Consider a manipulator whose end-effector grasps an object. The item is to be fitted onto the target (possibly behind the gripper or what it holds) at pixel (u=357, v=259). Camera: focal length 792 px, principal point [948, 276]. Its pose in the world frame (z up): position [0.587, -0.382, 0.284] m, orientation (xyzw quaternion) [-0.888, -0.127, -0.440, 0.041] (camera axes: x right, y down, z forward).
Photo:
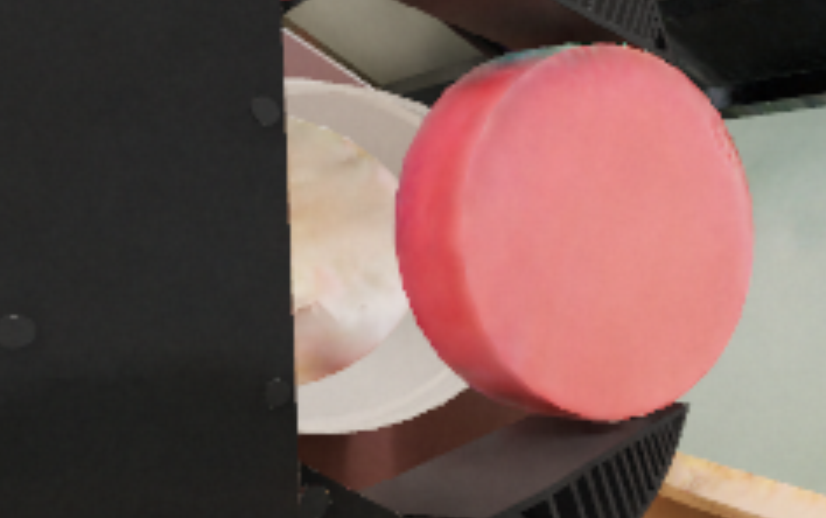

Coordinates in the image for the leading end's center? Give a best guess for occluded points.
[580, 234]
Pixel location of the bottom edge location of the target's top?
[353, 433]
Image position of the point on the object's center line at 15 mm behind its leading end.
[636, 233]
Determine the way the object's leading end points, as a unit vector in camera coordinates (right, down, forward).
[-0.91, -0.02, 0.41]
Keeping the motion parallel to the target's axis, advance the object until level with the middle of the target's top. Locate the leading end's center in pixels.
[532, 233]
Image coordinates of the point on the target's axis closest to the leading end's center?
[398, 262]
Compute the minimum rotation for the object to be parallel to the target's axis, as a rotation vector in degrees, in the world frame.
[5, -13, 0]
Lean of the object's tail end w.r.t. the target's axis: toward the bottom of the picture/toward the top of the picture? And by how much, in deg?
up, 1.2 degrees
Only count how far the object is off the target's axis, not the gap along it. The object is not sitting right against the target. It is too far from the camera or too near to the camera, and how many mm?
Too far from the camera, by 31.6 mm.
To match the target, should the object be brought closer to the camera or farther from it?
Closer
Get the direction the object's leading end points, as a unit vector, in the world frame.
[-0.22, -0.08, -0.97]
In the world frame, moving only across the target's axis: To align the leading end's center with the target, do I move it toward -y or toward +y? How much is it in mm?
-y, 14.3 mm
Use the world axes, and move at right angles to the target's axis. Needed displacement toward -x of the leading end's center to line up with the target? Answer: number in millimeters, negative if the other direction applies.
28.9
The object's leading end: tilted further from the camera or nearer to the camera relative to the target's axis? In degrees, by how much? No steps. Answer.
nearer, 13.5 degrees
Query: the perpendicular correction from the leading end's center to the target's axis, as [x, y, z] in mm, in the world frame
[-28.9, -14.3, 0.0]
